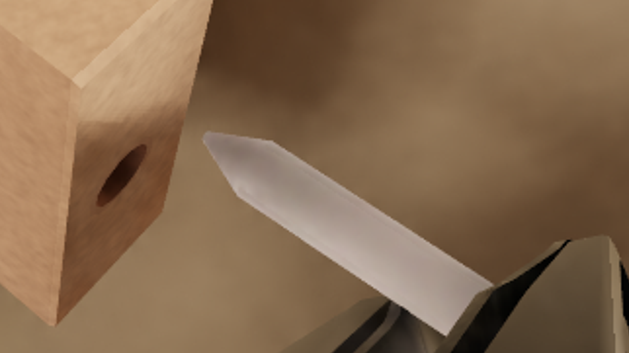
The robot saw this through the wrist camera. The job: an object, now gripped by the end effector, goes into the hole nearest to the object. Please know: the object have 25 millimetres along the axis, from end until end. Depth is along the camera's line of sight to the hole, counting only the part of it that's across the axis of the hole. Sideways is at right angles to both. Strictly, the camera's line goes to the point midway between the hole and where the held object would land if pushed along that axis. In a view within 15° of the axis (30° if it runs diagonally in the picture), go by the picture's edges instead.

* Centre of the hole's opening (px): (121, 175)
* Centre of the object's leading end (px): (205, 135)
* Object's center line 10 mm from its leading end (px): (329, 217)
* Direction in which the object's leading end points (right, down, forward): [-0.81, -0.48, 0.34]
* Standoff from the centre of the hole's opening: 2.3 mm

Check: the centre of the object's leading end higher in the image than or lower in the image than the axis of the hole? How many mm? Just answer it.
5.4 mm higher

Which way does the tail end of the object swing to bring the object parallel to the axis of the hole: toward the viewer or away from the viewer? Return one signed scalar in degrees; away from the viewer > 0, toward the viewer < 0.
4

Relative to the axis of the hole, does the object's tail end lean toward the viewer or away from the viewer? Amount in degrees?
4° toward

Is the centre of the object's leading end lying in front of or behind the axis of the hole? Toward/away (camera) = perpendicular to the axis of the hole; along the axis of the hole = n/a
Behind
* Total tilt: 5°
